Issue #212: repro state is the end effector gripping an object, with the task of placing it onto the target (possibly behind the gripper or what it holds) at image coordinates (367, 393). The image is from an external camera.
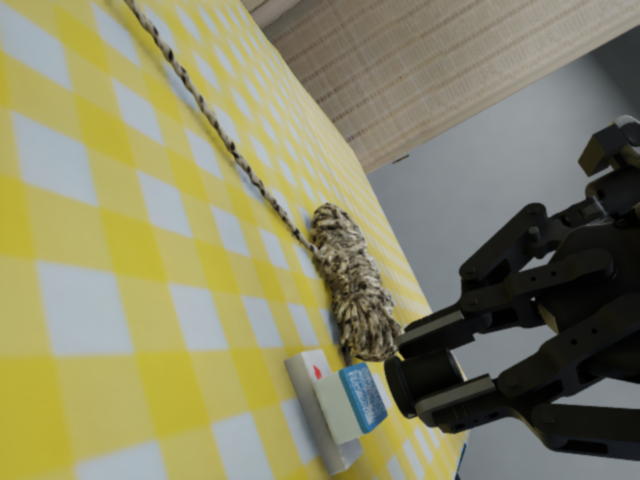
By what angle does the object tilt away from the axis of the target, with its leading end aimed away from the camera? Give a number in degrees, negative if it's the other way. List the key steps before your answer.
If it were straight, the object would be seen about 77° from end-on
It's seen about 78° from end-on
Its tail end leans 78 - 77 = 1° farther from the camera, so its leading end points closer to the camera
Answer: -1
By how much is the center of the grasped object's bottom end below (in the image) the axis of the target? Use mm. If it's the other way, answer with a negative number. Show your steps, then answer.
Leading end at (396, 388), target at (367, 393)
Gap along the axis ≈ 13.3 mm
Pushed straight on, it lands at (373, 398)
Its miss has a component of 6.9 px down in the image
Scale that way ≈ 2.06 px/mm
Offset = 6.9 / 2.06 = 3.3 mm
Answer: 3.3
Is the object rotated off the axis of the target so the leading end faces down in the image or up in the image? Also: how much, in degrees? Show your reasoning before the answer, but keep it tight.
Leading end at (396, 388)
30 mm back along its center line: (451, 368)
If it were straight, that would be at (450, 366)
The difference has a component of 2.4 px down in the image
At about 2.15 px/mm, that's 2.4 / 2.15 = 1.1 mm
Its tail end leans asin(1.1 / 30) = 2° that way, so its leading end points up in the image
Answer: 2° up
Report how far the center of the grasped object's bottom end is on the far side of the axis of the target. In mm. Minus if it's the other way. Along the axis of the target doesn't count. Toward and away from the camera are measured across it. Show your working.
Leading end at (396, 388), target at (367, 393)
Gap along the axis ≈ 13.3 mm
Pushed straight on, it lands at (373, 398)
Its miss has a component of 3.0 px farther from the camera
Scale that way ≈ 0.54 px/mm
Offset = 3.0 / 0.54 = 5.6 mm
Answer: 5.6
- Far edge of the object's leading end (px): (401, 386)
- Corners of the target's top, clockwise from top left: (343, 367), (365, 360), (389, 415), (370, 433)
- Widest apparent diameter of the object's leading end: 65 px
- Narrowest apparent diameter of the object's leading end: 12 px
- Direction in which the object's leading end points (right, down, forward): [-0.88, 0.42, 0.23]
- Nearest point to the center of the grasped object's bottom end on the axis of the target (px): (390, 383)
